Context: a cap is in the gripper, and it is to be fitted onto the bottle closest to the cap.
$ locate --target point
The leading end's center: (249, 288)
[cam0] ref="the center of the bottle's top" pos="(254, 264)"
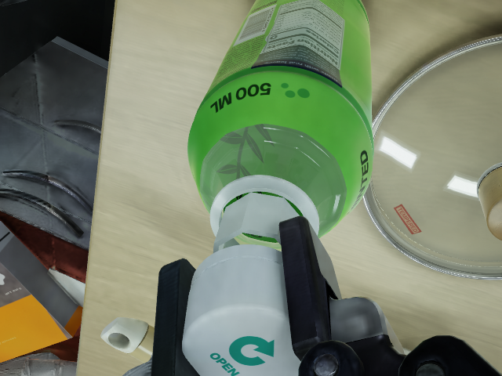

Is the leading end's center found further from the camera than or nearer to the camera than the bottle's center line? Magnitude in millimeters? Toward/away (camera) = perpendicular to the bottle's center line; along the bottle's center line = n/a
further, 0.3 mm
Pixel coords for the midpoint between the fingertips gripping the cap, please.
(246, 259)
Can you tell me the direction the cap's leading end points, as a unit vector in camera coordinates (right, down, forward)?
[0.03, -0.55, 0.83]
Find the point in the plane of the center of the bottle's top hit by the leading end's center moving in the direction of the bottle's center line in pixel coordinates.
(254, 265)
